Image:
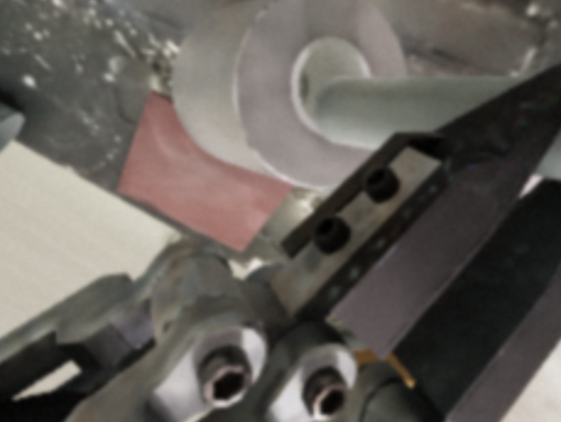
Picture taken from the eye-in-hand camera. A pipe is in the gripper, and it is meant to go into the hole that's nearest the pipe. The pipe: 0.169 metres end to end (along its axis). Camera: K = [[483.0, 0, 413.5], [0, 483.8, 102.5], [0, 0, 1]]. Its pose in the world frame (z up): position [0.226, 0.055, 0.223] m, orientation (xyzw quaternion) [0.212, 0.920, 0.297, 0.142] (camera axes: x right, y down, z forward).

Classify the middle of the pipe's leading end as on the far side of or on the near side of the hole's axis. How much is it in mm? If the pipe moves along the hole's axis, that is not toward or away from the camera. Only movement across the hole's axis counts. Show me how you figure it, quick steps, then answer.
Leading end at (339, 110), hole at (333, 87)
Gap along the axis ≈ 2.2 mm
Pushed straight in, it lands at (335, 109)
Its miss has a component of 3.5 px to the far side
Scale that way ≈ 2.59 px/mm
Offset = 3.5 / 2.59 = 1.4 mm
So: Far side, 1.4 mm

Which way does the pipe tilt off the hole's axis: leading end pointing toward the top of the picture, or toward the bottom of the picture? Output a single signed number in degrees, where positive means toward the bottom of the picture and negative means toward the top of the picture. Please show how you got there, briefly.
Leading end at (339, 110)
30 mm back along its center line: (400, 114)
If it were straight, that would be at (401, 115)
The difference has a component of 1.2 px toward the top of the picture
At about 3.62 px/mm, that's 1.2 / 3.62 = 0.3 mm
Its rear end leans asin(0.3 / 30) = 1° that way, so its leading end points toward the bottom of the picture
So: 1

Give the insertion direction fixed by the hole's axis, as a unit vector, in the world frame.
[0.86, 0.00, -0.50]

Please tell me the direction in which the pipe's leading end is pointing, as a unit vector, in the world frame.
[0.86, 0.02, -0.50]

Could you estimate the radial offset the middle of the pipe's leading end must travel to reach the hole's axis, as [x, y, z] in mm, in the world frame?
[-2.1, -6.0, -3.6]

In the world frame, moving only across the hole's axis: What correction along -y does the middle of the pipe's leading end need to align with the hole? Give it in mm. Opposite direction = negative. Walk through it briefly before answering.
Move toward the bottom of the picture ≈ -7.2 mm, along [0.36, 0.70, 0.61]
Move to the far side ≈ -1.4 mm, along [-0.35, 0.71, -0.61]
y: -7.2 × 0.7 + -1.4 × 0.71 = -6.0 mm
So: 6.0

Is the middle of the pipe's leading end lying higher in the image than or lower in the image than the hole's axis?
Lower

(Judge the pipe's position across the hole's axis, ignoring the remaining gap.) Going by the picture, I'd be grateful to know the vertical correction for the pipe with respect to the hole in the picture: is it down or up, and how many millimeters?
Up, 7.2 mm

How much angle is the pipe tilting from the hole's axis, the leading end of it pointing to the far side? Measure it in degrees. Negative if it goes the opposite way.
1

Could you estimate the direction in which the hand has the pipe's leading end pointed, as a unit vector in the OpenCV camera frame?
[-0.68, -0.03, 0.74]

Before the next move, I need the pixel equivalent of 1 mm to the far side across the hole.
2.6
